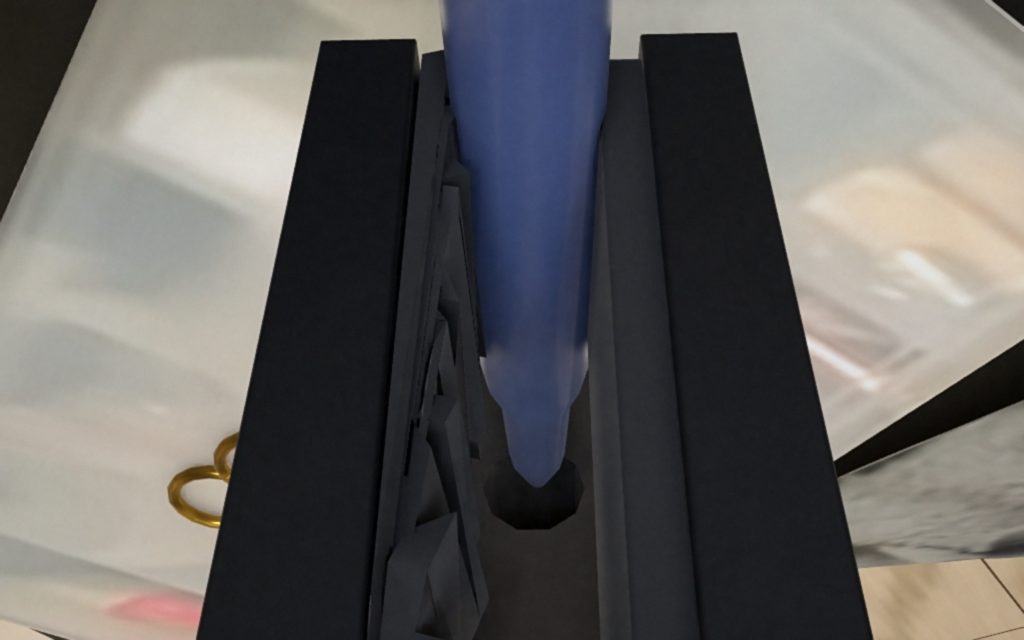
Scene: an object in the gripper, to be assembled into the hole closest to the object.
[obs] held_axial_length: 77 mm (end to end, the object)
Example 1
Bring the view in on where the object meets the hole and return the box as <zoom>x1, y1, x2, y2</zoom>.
<zoom>310, 180, 770, 640</zoom>
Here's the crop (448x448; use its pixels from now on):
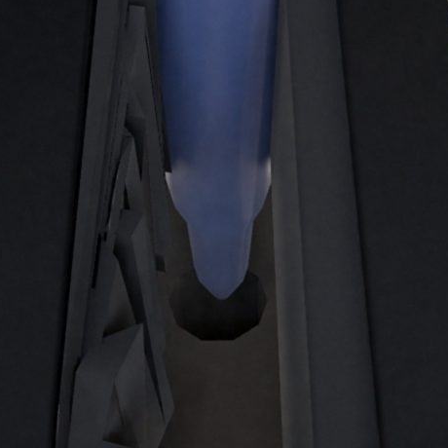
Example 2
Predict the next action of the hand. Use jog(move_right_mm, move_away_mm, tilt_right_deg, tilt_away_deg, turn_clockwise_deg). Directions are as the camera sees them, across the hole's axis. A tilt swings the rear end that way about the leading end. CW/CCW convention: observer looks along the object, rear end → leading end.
jog(-0.5, 0.2, 0, 13, 0)
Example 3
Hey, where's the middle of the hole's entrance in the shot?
(217, 300)
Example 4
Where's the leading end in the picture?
(221, 291)
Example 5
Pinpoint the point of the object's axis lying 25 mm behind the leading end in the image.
(219, 191)
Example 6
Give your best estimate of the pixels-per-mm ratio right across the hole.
8.4
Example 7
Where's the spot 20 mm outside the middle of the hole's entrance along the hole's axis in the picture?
(213, 190)
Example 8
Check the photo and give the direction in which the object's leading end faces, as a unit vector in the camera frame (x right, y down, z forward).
[0.03, 0.52, 0.86]
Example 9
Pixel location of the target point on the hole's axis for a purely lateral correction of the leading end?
(217, 290)
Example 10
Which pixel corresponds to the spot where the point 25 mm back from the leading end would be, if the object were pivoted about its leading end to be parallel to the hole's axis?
(215, 146)
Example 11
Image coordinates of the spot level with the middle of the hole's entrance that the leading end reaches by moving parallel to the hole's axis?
(222, 301)
